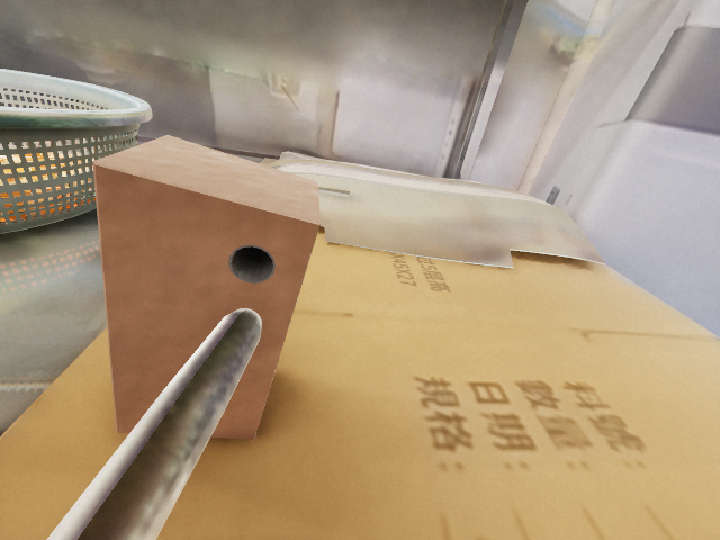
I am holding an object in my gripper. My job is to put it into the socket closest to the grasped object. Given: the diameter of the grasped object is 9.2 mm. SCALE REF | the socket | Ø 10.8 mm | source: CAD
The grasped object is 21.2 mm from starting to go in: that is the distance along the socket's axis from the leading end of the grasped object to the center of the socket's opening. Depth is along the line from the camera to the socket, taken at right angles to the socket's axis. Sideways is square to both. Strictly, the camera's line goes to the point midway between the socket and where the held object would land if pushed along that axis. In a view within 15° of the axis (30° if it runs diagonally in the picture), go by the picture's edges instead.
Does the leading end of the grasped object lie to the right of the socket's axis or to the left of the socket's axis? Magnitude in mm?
right, 2.6 mm
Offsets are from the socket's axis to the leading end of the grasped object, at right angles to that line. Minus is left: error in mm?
2.6 mm
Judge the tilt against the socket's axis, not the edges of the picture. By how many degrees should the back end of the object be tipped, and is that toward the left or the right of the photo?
13°, toward the right.
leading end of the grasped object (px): (248, 317)
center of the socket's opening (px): (252, 264)
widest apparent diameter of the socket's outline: 43 px
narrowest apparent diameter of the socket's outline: 34 px
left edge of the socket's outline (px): (230, 259)
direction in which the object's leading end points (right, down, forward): [0.09, -0.50, 0.86]
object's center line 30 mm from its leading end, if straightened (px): (206, 477)
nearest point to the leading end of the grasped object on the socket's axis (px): (235, 317)
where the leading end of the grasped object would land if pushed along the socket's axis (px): (262, 265)
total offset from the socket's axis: 2.7 mm
